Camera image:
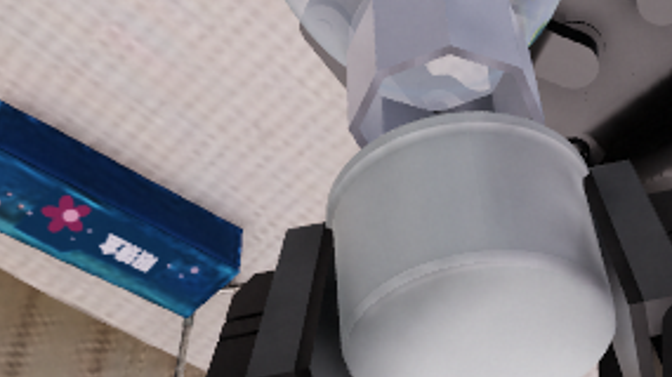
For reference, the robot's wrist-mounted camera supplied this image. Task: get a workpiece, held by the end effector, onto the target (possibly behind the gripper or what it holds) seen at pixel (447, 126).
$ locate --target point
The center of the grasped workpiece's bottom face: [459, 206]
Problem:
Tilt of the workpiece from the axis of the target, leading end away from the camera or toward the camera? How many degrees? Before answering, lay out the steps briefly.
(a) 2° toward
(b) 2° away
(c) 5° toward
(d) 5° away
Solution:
If it were straight, the workpiece would be seen about 45° from end-on
It's seen about 50° from end-on
Its rear end leans 50 - 45 = 5° away from the camera, so its leading end points toward the camera
So: c
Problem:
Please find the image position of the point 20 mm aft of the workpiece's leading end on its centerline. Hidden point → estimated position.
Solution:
[480, 335]
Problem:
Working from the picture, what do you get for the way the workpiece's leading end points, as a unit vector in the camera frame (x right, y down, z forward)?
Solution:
[-0.12, -0.73, 0.67]
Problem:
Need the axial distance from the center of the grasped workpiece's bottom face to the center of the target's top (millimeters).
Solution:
15.2 mm
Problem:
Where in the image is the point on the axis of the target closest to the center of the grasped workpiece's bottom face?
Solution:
[456, 203]
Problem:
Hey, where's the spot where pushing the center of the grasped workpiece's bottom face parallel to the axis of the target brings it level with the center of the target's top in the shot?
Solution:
[450, 128]
